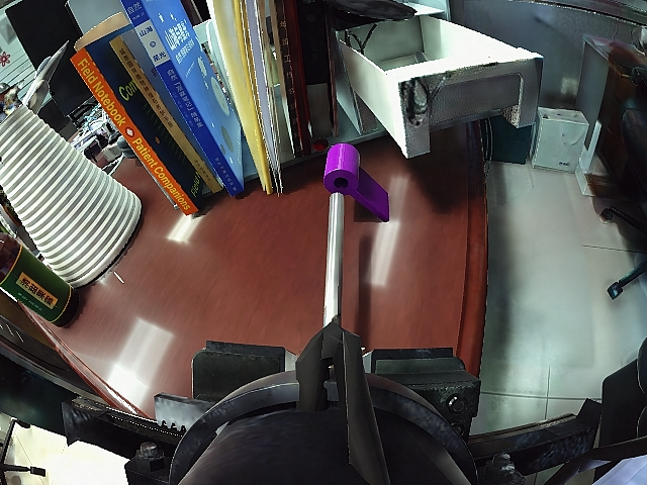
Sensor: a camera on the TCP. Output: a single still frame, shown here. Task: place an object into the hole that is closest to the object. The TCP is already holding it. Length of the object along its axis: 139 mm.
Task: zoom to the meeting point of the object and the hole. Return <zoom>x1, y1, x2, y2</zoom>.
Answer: <zoom>300, 140, 410, 250</zoom>
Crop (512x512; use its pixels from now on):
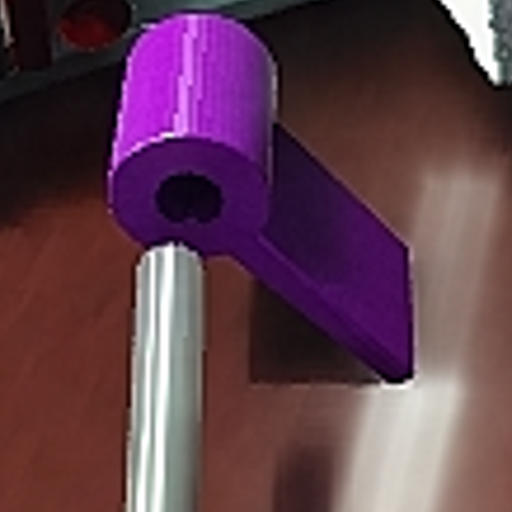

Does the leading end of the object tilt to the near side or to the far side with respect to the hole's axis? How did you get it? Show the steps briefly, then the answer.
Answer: Leading end at (171, 257)
30 mm back along its center line: (165, 421)
If it were straight, that would be at (155, 406)
The difference has a component of 14.3 px to the far side
At about 4.69 px/mm, that's 14.3 / 4.69 = 3.0 mm
Its rear end leans asin(3.0 / 30) = 6° that way, so its leading end points to the near side
Final answer: Near side

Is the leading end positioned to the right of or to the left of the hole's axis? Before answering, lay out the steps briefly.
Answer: Leading end at (171, 257), hole at (189, 199)
Gap along the axis ≈ 13.5 mm
Pushed straight in, it lands at (177, 198)
Its miss has a component of 11.8 px left
Scale that way ≈ 6.29 px/mm
Offset = 11.8 / 6.29 = 1.9 mm
Final answer: Left

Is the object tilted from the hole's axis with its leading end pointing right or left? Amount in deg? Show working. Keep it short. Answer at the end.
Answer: Leading end at (171, 257)
30 mm back along its center line: (165, 421)
If it were straight, that would be at (155, 406)
The difference has a component of 12.3 px right
At about 7.17 px/mm, that's 12.3 / 7.17 = 1.7 mm
Its rear end leans asin(1.7 / 30) = 3° that way, so its leading end points left
Final answer: 3° left
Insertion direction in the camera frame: [0.10, -0.79, 0.61]
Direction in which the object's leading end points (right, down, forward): [0.05, -0.85, 0.53]
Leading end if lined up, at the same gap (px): (183, 258)
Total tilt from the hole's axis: 7°
